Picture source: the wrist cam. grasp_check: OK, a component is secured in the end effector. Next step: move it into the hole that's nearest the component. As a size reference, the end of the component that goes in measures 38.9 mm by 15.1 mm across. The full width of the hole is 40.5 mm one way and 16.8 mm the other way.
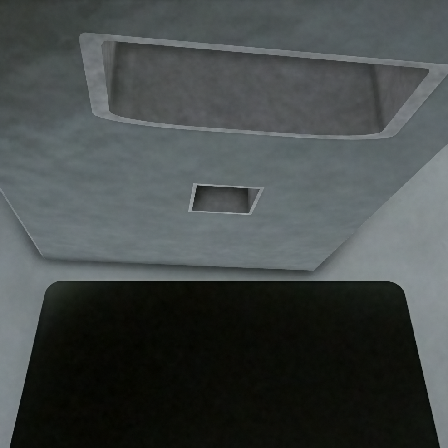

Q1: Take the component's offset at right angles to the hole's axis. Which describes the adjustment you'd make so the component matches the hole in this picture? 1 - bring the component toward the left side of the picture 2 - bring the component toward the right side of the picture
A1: 2

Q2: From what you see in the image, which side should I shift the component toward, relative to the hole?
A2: The right

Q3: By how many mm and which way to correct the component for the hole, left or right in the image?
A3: 4.8 mm right

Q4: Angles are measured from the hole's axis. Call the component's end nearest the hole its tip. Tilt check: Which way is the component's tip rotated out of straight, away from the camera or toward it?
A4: The tip is rotated 13° away from the camera.

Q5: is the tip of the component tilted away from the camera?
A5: yes

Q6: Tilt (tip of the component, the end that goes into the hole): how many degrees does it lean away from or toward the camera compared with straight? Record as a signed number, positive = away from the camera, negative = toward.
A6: 13°

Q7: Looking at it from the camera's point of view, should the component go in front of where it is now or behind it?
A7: front

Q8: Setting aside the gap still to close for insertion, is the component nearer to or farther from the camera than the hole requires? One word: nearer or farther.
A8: farther

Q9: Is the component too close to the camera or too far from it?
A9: Too far

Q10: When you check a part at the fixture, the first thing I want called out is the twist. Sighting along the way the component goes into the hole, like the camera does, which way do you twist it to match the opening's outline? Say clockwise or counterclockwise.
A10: clockwise
